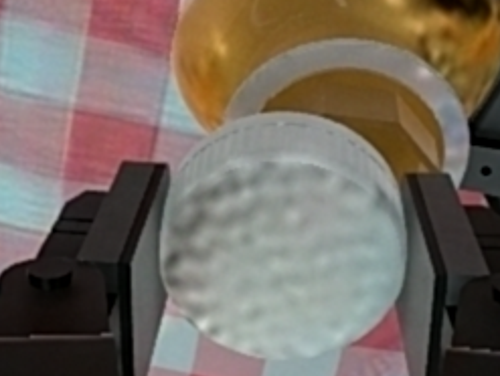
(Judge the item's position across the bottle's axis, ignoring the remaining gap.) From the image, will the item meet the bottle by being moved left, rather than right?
No
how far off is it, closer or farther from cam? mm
closer, 2.1 mm
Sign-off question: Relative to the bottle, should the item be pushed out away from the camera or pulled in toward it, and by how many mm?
Out away from the camera, 2.1 mm
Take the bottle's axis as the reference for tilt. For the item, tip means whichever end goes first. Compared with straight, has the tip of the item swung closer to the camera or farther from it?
farther
